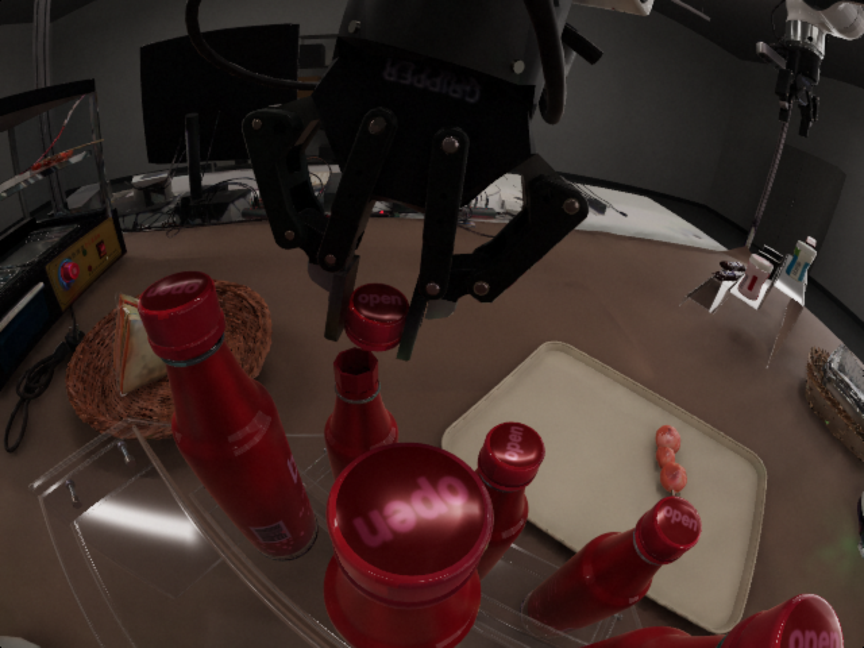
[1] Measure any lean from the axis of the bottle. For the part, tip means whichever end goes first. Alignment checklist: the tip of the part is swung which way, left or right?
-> left
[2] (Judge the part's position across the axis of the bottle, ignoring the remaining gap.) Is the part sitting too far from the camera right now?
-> No
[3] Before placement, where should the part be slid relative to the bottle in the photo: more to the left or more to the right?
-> It should be slid more to the left.
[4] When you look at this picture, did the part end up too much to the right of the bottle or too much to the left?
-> right
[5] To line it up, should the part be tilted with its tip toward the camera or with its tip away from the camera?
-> Tilt it 11° with its tip toward the camera.
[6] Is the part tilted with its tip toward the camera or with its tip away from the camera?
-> It's tilted 11° with its tip away from the camera.
